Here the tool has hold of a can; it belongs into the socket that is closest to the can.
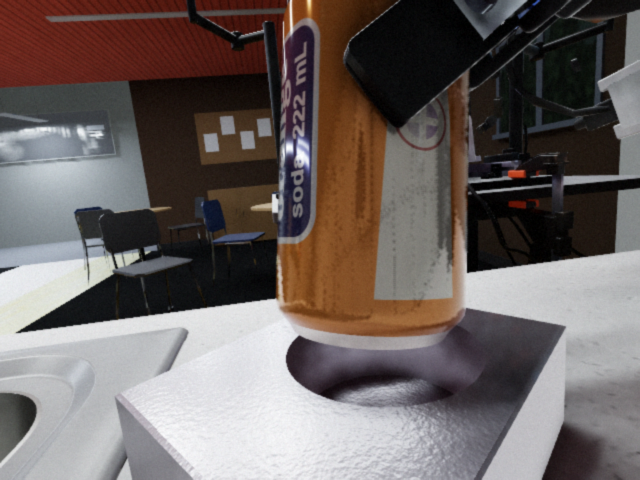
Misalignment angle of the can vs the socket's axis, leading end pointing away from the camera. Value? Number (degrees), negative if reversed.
-12
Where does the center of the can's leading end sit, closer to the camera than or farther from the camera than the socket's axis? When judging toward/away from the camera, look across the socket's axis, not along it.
closer
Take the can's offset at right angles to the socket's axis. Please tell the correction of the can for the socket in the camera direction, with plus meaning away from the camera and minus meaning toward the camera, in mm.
+2.2 mm
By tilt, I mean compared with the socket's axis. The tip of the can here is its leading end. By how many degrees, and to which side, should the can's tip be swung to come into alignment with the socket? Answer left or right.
5 degrees, right
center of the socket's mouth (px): (381, 346)
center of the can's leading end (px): (367, 330)
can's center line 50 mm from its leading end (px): (369, 170)
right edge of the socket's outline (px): (480, 343)
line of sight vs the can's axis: 77°
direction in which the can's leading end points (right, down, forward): [-0.02, 1.00, -0.02]
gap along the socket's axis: 6.8 mm
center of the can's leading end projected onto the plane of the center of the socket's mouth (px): (368, 350)
